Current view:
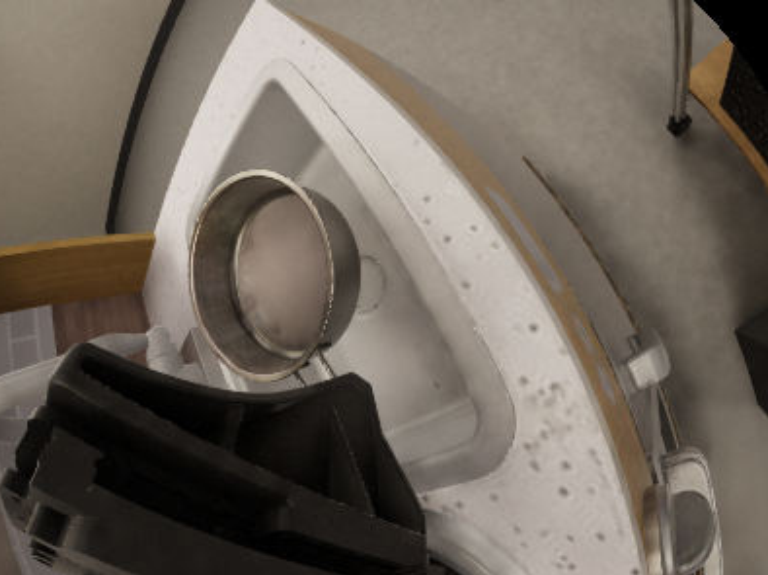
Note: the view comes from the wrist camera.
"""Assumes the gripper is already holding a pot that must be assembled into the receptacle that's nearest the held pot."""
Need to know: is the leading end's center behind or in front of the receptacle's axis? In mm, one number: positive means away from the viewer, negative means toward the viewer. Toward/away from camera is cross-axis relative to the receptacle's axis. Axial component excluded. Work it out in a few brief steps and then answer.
Leading end at (289, 274), receptacle at (275, 287)
Gap along the axis ≈ 9.3 mm
Pushed straight in, it lands at (303, 273)
Its miss has a component of 28.8 px toward the viewer
Scale that way ≈ 1.09 px/mm
Offset = 28.8 / 1.09 = 26.4 mm
=> -26.4

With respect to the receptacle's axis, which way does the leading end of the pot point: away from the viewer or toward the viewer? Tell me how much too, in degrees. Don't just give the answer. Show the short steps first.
If it were straight, the pot would be seen about 53° from end-on
It's seen about 43° from end-on
Its back end leans 53 - 43 = 10° toward the viewer, so its leading end points away from the viewer
=> Away, 10°

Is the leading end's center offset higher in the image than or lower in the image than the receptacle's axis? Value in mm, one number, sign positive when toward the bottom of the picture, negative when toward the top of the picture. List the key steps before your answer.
Leading end at (289, 274), receptacle at (275, 287)
Gap along the axis ≈ 9.3 mm
Pushed straight in, it lands at (303, 273)
Its miss has a component of 12.8 px toward the top of the picture
Scale that way ≈ 1.8 px/mm
Offset = 12.8 / 1.8 = 7.1 mm
=> -7.1

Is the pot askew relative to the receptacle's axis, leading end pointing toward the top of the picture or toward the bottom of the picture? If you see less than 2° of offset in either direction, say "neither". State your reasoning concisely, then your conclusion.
Leading end at (289, 274)
20 mm back along its center line: (260, 276)
If it were straight, that would be at (255, 275)
The difference has a component of 0.9 px toward the bottom of the picture
At about 2.1 px/mm, that's 0.9 / 2.1 = 0.4 mm
Its back end leans asin(0.4 / 20) = 1° that way, so its leading end points toward the top of the picture
=> neither

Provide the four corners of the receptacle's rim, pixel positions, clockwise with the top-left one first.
(270, 71), (490, 439), (289, 499), (188, 232)

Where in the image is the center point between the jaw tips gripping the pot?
(340, 391)
